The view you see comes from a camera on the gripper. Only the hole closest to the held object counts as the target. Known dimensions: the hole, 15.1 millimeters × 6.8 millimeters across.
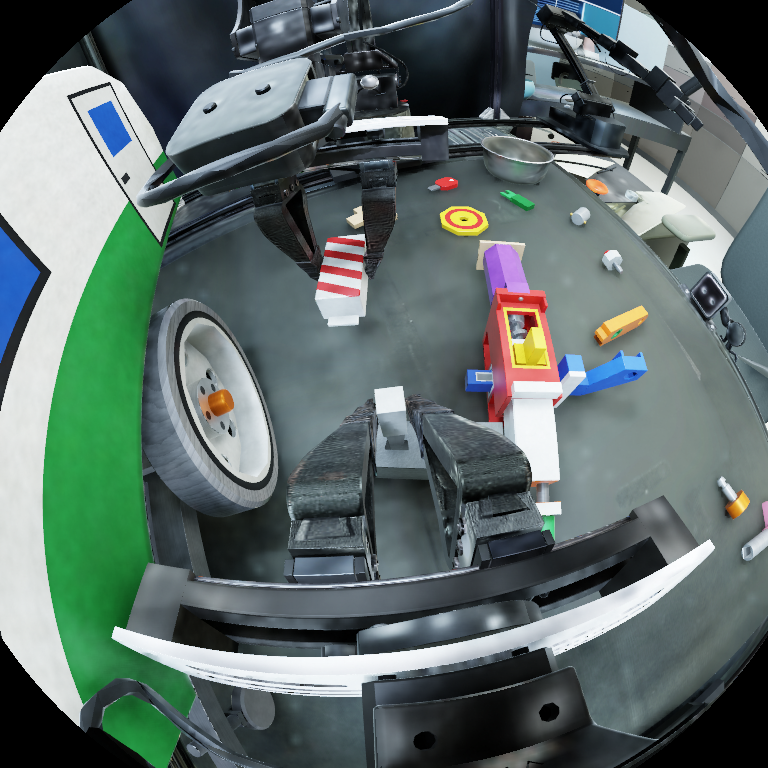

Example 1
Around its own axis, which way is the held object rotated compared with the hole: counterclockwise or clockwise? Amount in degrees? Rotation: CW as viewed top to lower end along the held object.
Counterclockwise, 10°
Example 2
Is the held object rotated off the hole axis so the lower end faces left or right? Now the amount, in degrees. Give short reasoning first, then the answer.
Lower end at [396, 442]
50 mm back along its center line: [391, 413]
If it were straight, that would be at [389, 413]
The difference has a component of 2.6 px right
At about 2.07 px/mm, that's 2.6 / 2.07 = 1.3 mm
Its top leans asin(1.3 / 50) = 1° that way, so its lower end points left
Final answer: Left, 1°
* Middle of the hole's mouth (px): [396, 444]
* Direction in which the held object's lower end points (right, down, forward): [0.08, 0.45, 0.89]
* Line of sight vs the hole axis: 16°
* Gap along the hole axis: 0.1 mm
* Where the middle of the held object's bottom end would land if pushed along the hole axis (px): [396, 442]
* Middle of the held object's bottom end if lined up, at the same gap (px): [396, 444]
